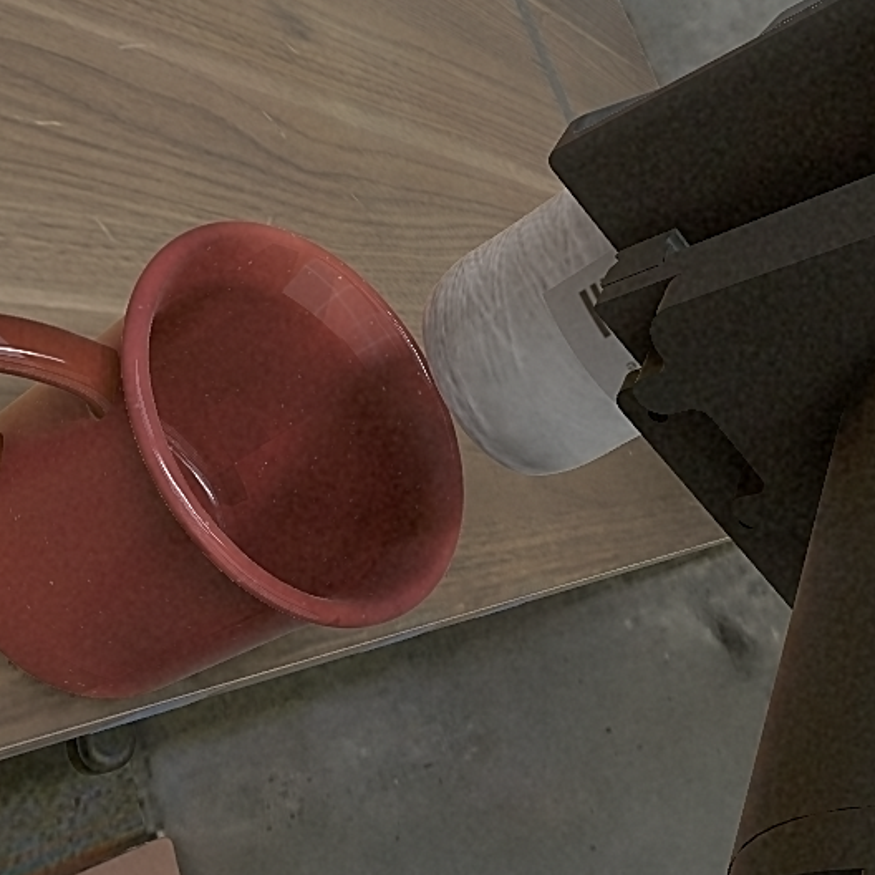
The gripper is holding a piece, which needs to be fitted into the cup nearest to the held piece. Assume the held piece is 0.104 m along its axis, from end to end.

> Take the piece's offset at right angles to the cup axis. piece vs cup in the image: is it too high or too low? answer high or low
low
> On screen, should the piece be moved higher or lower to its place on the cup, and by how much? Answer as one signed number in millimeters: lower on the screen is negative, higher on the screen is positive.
+12 mm
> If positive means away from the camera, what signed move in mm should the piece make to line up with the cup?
-10 mm
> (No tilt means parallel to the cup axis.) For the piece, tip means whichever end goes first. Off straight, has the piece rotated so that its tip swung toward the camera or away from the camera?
Toward the camera
